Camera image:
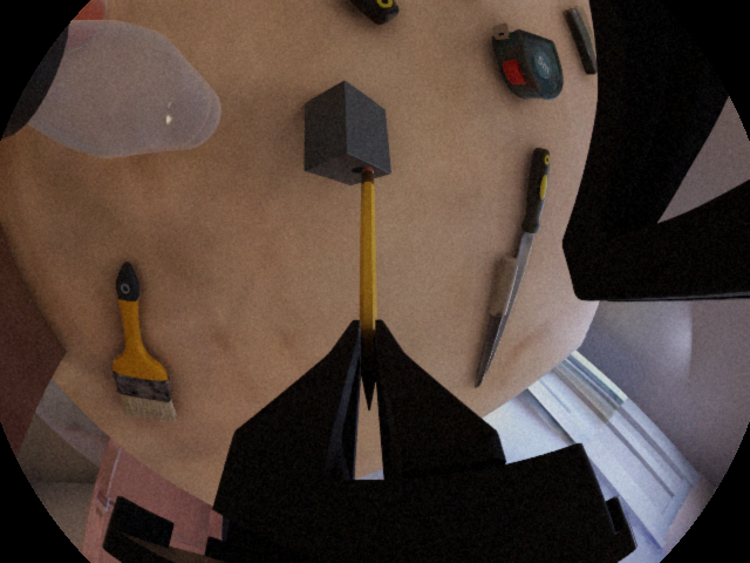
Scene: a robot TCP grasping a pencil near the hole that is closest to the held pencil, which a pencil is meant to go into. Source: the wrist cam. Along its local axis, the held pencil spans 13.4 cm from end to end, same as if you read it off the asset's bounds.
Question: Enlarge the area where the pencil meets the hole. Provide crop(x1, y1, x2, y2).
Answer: crop(320, 110, 440, 230)
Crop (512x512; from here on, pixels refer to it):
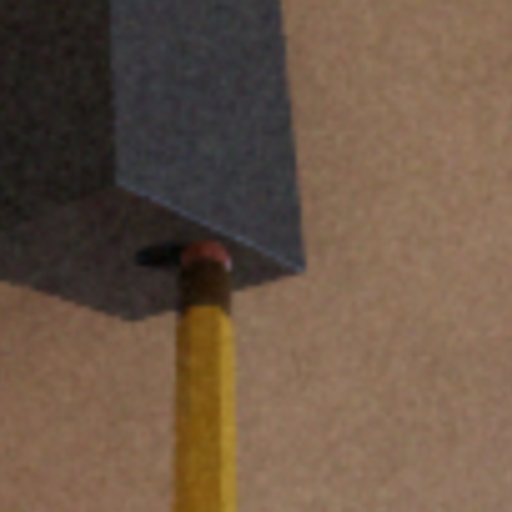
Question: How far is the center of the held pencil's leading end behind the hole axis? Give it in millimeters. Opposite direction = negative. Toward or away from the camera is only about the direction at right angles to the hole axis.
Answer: -9.3
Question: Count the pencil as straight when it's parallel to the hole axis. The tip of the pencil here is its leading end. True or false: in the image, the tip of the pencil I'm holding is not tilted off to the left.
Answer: True
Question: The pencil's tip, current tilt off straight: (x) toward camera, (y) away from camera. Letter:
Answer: y
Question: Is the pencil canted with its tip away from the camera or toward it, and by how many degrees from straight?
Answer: Tip away from the camera, 27°
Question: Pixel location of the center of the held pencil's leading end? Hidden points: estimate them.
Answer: (204, 256)
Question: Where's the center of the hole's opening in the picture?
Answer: (167, 256)
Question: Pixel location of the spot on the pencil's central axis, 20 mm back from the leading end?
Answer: (204, 354)
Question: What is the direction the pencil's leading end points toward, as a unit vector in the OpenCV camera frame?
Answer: [-0.02, -0.91, 0.42]
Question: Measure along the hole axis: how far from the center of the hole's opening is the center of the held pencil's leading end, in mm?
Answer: 4.2 mm
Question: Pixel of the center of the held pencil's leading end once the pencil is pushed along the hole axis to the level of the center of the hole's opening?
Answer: (203, 230)
